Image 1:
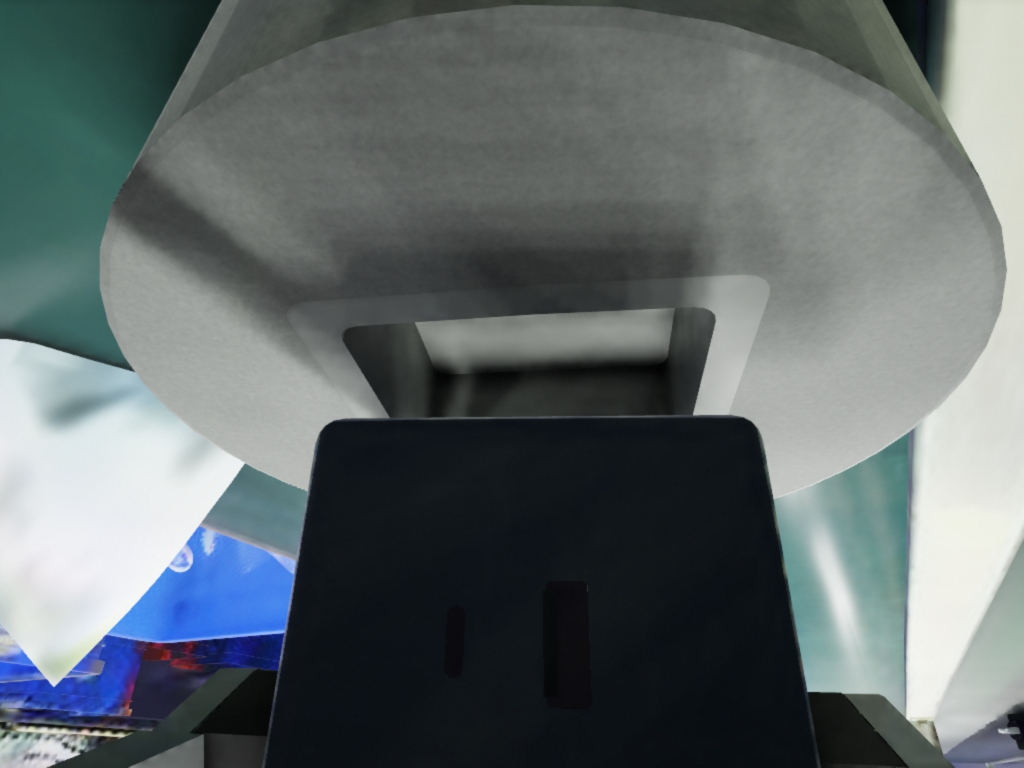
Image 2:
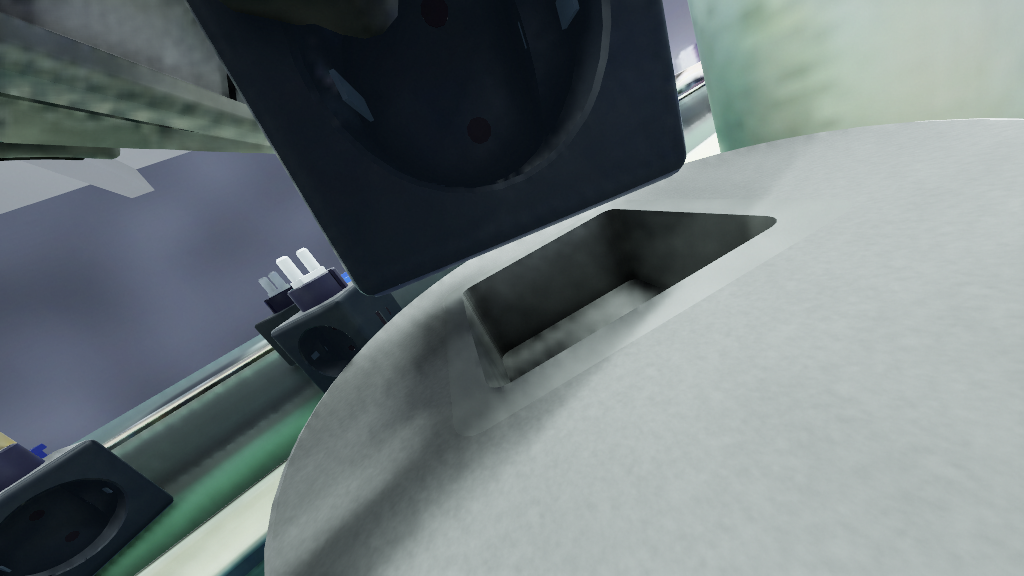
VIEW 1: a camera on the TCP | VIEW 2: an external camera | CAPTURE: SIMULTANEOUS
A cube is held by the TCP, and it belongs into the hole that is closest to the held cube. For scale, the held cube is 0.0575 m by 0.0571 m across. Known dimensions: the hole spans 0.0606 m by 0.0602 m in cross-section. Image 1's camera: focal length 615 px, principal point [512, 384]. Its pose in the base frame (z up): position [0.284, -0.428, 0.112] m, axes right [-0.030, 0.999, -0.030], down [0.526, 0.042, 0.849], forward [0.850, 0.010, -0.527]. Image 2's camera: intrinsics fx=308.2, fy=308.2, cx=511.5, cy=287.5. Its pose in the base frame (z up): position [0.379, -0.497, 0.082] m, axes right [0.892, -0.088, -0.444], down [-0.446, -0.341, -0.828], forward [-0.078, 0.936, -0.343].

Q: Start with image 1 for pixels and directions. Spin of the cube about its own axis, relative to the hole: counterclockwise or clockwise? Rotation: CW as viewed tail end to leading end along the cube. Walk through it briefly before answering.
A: Across its leading end, its midline runs from [378, 474] to [703, 472]
Matched to the hole, that would run from [381, 477] to [705, 468]
So it's rolled about 4° clockwise
=> clockwise

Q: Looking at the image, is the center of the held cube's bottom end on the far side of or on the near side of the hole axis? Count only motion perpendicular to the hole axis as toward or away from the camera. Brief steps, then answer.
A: Image 1: leading end at [538, 473], hole at [537, 411]
Image 2: leading end at [508, 224], hole at [571, 266]
Let g be the gap along the axis, d the offset away from image 1's camera, and s the offset to the right in image 1
s ≈ 0.3 mm
In image 1 it looks 10.4 mm out along the axis: 0.87 g + 0.49 d = 10.4
In image 2 it looks -9.5 mm across the axis (right is positive): 0.98 d - 0.19 s = -9.5
Solving: g = 17.4 mm, d = -9.6 mm
=> near side

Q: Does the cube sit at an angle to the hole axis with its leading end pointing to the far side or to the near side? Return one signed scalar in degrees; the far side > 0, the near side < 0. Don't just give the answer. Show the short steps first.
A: If it were straight, the cube would be seen about 66° from end-on
It's seen about 72° from end-on
Its tail end leans 72 - 66 = 6° to the far side, so its leading end points to the near side
=> -6

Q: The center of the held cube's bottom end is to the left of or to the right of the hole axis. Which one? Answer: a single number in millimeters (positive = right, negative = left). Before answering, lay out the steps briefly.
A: Leading end at [538, 473], hole at [537, 411]
Gap along the axis ≈ 17.4 mm
Pushed straight in, it lands at [539, 385]
Its miss has a component of 1.4 px right
Scale that way ≈ 5.28 px/mm
Offset = 1.4 / 5.28 = 0.3 mm
=> 0.3
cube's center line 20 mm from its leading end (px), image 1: [538, 598]
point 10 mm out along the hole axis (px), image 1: [537, 457]
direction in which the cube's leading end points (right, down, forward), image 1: [0.01, -0.90, 0.44]
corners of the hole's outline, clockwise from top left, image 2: [460, 292], [609, 208], [788, 216], [487, 396]
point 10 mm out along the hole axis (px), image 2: [555, 232]
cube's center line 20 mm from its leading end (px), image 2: [475, 138]
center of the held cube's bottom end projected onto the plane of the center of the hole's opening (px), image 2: [538, 283]

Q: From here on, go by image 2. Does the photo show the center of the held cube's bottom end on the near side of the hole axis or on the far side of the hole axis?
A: near side

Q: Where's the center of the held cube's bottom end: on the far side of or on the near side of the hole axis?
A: near side
